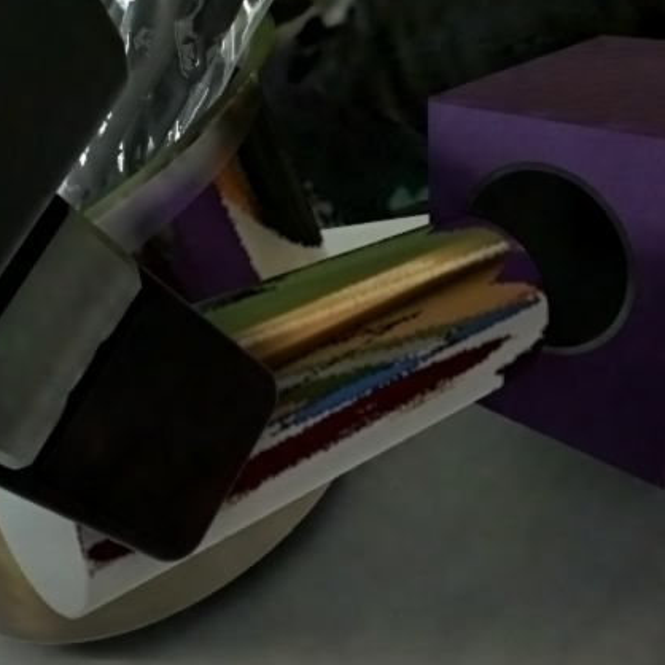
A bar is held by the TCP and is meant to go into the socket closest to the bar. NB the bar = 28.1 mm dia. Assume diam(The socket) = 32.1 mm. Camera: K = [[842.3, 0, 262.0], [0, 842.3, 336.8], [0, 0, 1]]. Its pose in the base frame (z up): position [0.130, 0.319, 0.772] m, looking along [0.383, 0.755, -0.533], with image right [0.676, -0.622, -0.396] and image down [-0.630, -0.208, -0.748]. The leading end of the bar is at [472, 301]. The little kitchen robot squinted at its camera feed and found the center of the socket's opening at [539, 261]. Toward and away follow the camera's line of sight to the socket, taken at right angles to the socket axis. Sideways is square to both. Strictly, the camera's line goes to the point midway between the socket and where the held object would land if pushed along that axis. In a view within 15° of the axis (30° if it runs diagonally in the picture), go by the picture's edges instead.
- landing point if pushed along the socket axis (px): [538, 263]
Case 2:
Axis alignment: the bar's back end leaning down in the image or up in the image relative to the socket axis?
up
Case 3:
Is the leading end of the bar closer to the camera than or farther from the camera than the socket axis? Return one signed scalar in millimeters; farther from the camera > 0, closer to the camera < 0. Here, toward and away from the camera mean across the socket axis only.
0.4
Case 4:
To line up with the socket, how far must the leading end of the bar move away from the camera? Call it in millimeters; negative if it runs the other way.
-0.4
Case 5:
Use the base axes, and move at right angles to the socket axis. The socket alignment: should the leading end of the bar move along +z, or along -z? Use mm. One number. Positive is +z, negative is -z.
0.4
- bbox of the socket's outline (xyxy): [463, 169, 627, 346]
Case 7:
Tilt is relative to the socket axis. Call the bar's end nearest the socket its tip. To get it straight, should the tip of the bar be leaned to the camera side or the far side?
Lean it 3° to the camera side.
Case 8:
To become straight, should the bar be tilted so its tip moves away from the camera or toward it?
It should be tilted so its tip moves toward the camera.
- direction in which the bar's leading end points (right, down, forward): [0.77, -0.30, 0.56]
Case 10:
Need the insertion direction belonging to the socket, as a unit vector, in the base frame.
[0.96, 0.00, -0.29]
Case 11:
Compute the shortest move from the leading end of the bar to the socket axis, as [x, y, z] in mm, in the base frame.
[0.1, -0.2, 0.4]
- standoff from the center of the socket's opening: 17.9 mm
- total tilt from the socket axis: 5 deg
